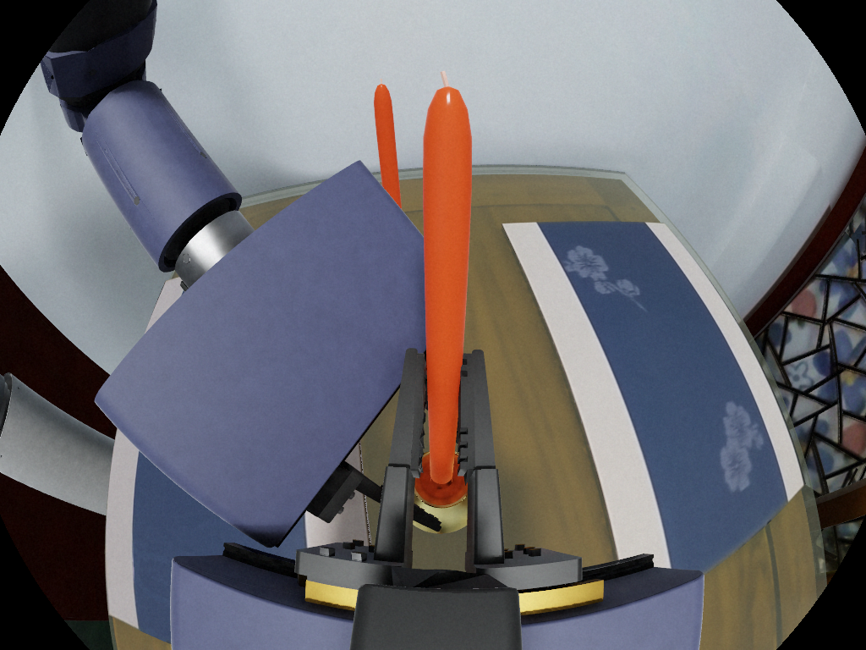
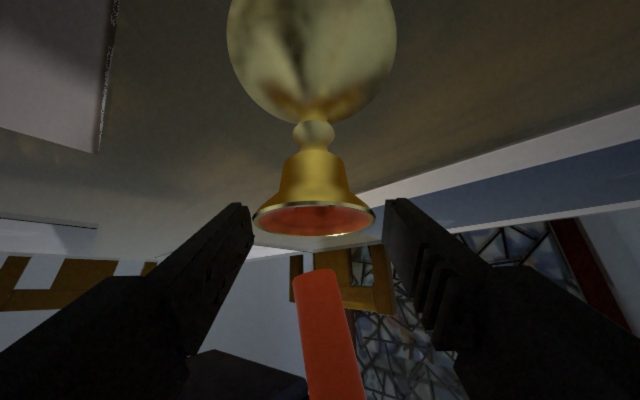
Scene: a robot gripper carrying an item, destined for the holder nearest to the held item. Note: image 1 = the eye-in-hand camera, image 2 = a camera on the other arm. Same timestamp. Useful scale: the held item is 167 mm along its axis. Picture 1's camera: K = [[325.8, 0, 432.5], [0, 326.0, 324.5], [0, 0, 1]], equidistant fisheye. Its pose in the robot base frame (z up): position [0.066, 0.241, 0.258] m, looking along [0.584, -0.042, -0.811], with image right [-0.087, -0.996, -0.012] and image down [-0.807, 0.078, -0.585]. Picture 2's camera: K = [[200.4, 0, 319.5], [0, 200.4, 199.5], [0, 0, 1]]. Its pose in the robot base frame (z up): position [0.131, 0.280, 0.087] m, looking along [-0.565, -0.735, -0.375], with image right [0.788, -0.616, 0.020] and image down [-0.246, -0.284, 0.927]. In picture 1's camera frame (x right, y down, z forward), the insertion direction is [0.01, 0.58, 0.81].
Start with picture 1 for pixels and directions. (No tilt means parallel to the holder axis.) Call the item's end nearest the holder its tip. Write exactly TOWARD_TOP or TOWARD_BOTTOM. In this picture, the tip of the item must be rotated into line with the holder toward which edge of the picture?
TOWARD_TOP
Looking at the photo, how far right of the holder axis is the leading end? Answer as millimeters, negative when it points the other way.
-0.3
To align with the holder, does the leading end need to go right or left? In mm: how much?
right, 0.3 mm
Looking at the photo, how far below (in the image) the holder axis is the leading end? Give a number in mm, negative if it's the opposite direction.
0.4
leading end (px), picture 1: [441, 474]
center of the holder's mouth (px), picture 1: [441, 477]
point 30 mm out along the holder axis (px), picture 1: [442, 468]
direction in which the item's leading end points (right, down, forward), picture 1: [0.01, 0.76, 0.65]
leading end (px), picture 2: [313, 274]
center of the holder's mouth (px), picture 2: [314, 225]
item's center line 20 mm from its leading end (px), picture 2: [331, 367]
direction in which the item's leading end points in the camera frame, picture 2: [-0.22, -0.85, 0.48]
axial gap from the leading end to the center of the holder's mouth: 13.5 mm
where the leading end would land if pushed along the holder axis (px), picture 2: [312, 225]
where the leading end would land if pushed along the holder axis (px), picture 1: [441, 478]
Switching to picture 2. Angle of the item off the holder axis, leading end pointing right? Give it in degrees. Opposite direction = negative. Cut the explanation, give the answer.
-11
